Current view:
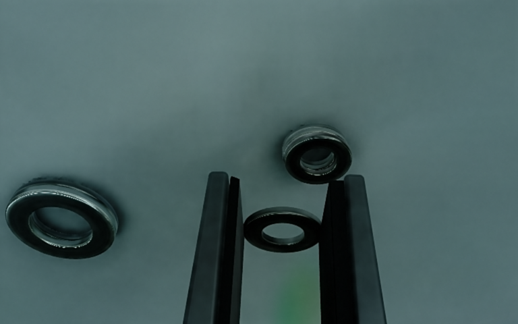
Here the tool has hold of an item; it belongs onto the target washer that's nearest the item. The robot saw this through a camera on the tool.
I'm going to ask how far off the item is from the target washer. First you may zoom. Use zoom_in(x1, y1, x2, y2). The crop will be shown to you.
zoom_in(160, 40, 400, 280)
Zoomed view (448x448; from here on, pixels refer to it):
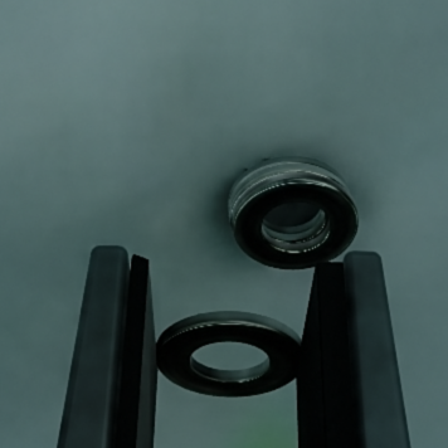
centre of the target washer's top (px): [295, 228]
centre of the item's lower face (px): [229, 350]
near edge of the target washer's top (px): [294, 180]
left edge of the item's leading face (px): [156, 351]
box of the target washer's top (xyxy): [232, 180, 359, 271]
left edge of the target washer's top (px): [231, 230]
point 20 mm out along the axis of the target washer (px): [303, 325]
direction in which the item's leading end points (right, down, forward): [0.04, -0.79, 0.61]
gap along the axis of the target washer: 27.7 mm
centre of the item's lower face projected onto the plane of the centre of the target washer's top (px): [228, 209]
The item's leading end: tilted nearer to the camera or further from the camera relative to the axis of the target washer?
nearer
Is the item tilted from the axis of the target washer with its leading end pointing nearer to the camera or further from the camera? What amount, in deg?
9 deg nearer
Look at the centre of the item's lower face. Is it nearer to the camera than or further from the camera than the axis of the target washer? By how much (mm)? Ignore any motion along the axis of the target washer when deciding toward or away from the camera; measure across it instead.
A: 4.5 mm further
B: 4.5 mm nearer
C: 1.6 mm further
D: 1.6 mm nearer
B
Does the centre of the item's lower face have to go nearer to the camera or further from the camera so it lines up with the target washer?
further
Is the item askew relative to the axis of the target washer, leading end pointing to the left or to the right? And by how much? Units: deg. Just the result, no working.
1 deg right
